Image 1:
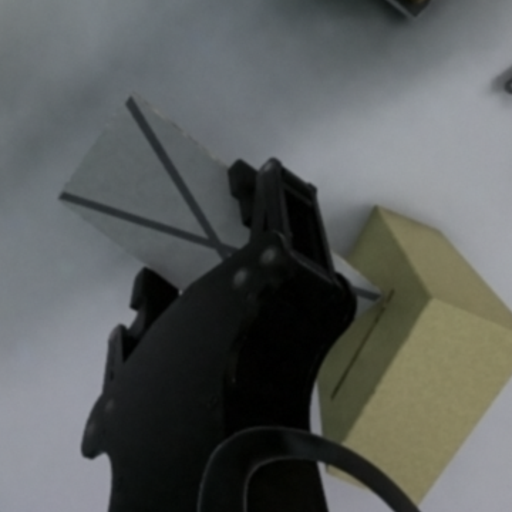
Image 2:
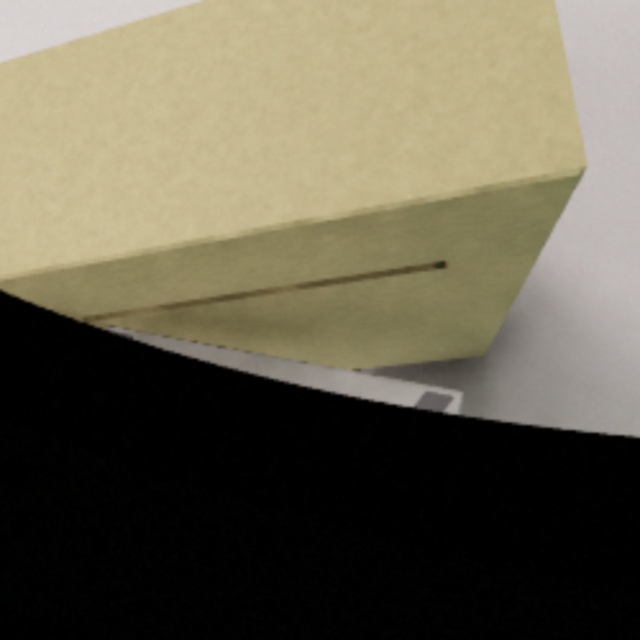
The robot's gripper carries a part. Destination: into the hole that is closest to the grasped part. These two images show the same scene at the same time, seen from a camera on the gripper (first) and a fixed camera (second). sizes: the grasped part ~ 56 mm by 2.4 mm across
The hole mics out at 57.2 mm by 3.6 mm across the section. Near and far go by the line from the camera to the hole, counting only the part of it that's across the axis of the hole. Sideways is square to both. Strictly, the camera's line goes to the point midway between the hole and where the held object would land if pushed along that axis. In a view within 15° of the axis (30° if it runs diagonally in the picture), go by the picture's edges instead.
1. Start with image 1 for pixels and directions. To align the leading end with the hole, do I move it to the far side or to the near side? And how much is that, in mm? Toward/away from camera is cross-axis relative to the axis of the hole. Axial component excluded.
Near side, 4.9 mm
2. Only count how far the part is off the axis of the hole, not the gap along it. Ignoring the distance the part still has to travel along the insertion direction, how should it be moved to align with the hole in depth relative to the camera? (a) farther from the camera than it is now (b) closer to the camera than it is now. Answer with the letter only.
b
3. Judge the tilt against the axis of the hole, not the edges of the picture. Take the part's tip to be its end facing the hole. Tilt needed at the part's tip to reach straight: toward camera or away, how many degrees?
Toward, 12°
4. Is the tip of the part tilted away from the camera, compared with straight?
Yes
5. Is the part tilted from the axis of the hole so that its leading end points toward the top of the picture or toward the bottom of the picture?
Down
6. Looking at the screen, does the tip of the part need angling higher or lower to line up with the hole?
Higher
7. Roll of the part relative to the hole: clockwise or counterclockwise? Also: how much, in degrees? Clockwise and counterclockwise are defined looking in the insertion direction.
Clockwise, 5°
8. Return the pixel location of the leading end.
[335, 334]
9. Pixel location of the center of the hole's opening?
[361, 346]
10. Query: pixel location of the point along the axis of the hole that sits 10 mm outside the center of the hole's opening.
[338, 337]
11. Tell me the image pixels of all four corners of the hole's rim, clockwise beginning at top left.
[392, 287], [394, 292], [331, 401], [330, 395]
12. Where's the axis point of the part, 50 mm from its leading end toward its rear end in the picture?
[243, 264]
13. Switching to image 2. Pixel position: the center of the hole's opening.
[249, 294]
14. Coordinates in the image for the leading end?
[270, 356]
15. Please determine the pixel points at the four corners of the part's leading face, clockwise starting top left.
[107, 324], [464, 391], [461, 394], [109, 328]
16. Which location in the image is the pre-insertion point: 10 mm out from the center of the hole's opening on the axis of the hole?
[255, 353]
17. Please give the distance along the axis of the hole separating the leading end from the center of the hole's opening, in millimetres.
9.8 mm
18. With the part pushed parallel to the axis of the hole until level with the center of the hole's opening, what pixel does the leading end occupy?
[264, 300]
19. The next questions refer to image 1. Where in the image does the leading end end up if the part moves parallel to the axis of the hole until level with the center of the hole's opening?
[357, 343]
